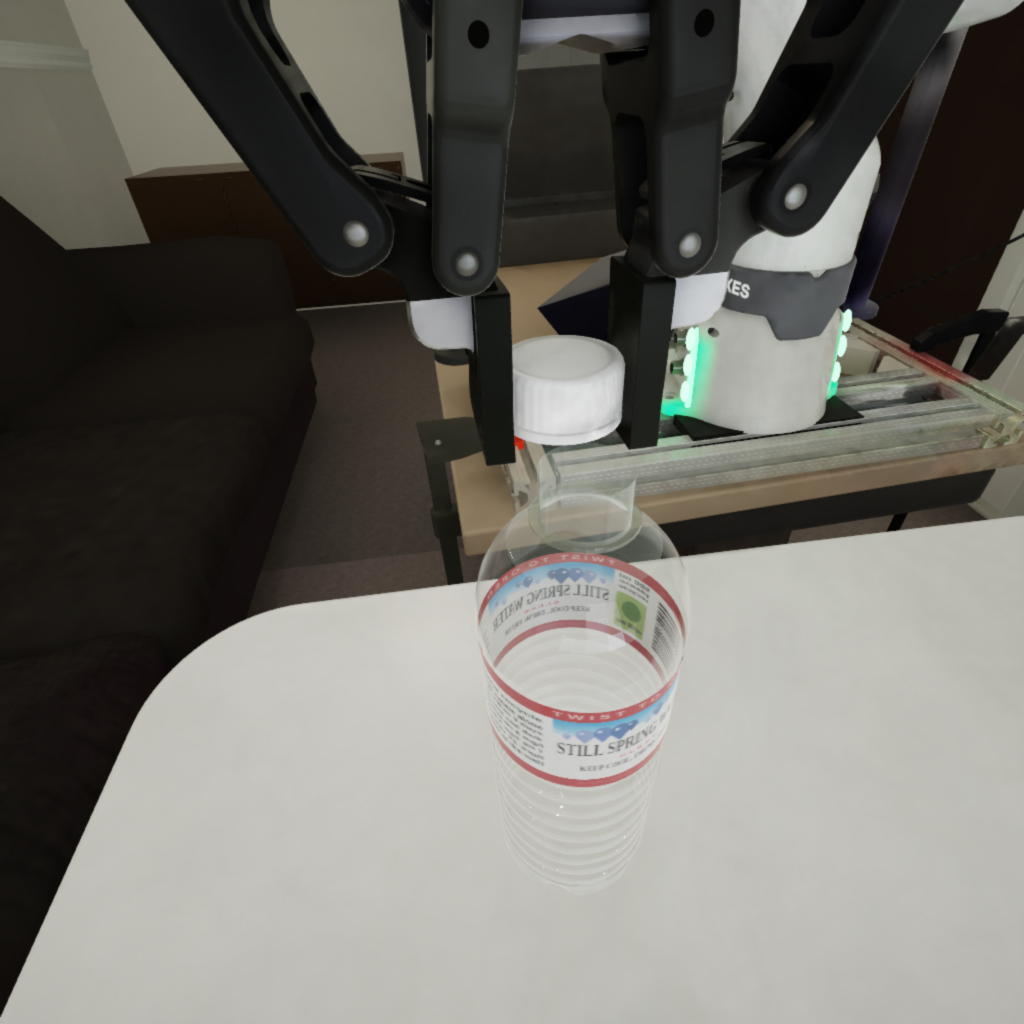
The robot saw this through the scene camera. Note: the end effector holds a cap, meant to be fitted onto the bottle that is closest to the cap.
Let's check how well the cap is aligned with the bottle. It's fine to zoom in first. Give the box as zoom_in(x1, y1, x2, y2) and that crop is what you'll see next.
zoom_in(410, 330, 700, 620)
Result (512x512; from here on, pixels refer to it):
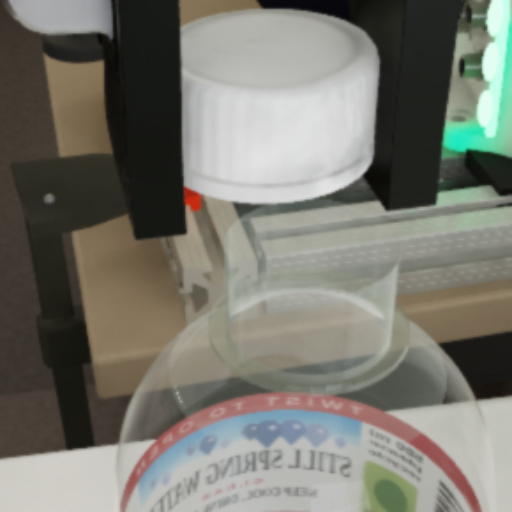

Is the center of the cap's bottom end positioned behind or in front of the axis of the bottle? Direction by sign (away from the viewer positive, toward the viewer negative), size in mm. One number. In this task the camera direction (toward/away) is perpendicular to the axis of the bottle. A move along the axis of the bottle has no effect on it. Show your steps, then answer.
Leading end at (266, 149), bottle at (308, 321)
Gap along the axis ≈ 26.4 mm
Pushed straight on, it lands at (264, 305)
Its miss has a component of 14.9 px away from the viewer
Scale that way ≈ 4.05 px/mm
Offset = 14.9 / 4.05 = 3.7 mm
=> 3.7

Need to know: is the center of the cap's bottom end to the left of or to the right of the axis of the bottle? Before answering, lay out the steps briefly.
Leading end at (266, 149), bottle at (308, 321)
Gap along the axis ≈ 26.4 mm
Pushed straight on, it lands at (264, 305)
Its miss has a component of 43.9 px to the left
Scale that way ≈ 6.72 px/mm
Offset = 43.9 / 6.72 = 6.5 mm
=> left
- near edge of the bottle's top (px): (308, 388)
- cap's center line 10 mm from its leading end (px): (267, 80)
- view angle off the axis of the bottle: 52°
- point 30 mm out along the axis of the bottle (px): (316, 138)
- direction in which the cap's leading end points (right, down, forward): [0.04, 0.78, 0.62]
